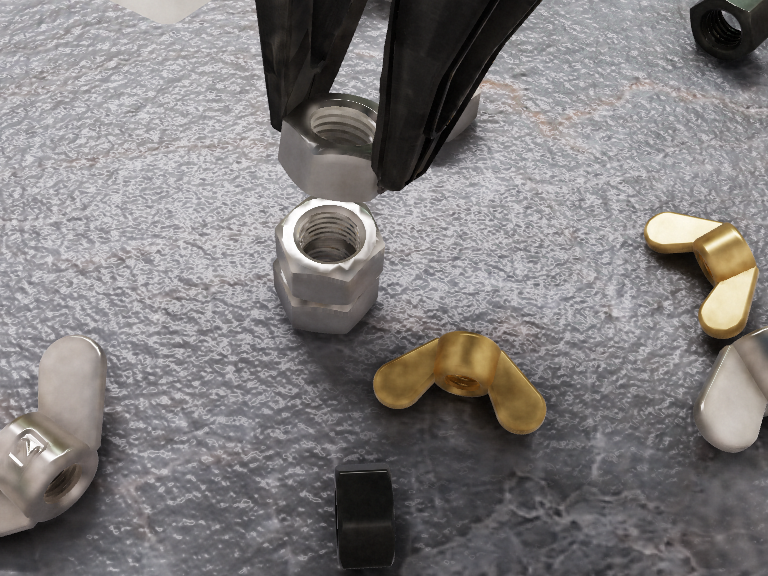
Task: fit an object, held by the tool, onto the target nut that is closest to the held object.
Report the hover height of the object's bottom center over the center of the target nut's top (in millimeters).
21
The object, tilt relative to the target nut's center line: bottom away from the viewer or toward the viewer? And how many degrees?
15° toward
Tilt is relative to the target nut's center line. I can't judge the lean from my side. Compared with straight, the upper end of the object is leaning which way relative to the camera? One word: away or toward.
away
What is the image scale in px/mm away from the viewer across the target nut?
3.4
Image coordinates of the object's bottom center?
(337, 170)
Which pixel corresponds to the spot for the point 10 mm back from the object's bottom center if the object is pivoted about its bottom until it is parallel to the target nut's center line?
(337, 140)
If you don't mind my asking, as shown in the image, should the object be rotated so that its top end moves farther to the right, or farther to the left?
Its top end should move 8° farther to the left.
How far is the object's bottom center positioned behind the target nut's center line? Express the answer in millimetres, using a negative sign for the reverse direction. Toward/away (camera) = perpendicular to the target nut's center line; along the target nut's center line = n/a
+3
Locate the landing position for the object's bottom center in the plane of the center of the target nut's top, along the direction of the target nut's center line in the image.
(336, 224)
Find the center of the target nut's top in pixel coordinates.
(330, 234)
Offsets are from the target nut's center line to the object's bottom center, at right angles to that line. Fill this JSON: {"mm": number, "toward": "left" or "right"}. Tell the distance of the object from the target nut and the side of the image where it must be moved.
{"mm": 1, "toward": "left"}
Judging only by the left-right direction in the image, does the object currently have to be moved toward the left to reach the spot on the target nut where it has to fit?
Yes
